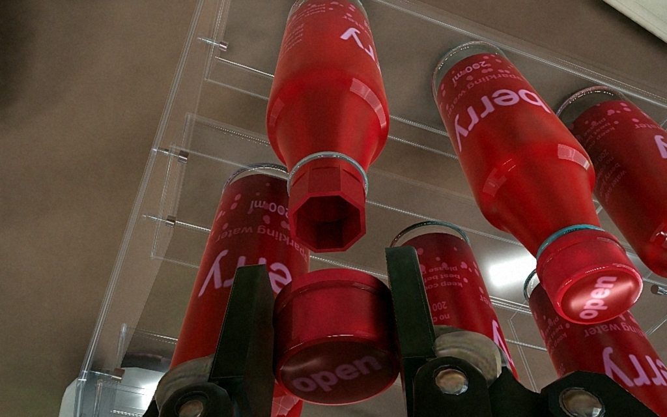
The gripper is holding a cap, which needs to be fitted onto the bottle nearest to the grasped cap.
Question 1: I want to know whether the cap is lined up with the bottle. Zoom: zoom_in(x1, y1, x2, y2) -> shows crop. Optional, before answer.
zoom_in(210, 147, 480, 417)
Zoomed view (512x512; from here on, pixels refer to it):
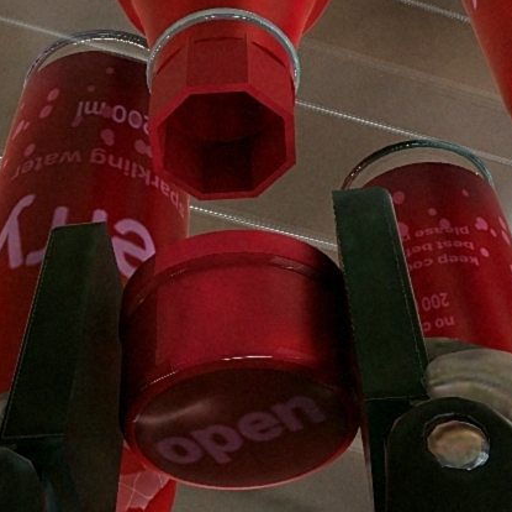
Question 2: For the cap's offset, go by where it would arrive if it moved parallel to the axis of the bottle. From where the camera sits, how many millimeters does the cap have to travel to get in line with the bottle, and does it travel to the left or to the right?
1.8 mm, to the left
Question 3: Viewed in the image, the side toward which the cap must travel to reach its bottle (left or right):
Left
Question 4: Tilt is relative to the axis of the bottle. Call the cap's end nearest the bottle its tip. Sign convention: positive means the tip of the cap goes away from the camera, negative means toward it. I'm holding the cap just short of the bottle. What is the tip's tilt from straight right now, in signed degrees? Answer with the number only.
-4
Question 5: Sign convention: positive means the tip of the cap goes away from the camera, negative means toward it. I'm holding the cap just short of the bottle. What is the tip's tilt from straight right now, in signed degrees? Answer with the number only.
-4
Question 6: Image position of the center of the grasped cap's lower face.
(235, 308)
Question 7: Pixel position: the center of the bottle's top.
(222, 144)
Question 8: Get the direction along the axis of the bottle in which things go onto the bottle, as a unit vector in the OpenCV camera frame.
[-0.01, -0.59, 0.81]
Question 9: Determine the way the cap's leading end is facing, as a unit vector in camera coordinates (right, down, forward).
[-0.04, -0.64, 0.76]
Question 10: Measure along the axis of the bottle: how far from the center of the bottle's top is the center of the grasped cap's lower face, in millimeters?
33.3 mm
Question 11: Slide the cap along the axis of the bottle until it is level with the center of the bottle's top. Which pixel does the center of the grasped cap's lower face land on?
(234, 146)
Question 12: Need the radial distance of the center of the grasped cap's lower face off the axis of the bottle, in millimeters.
1.8
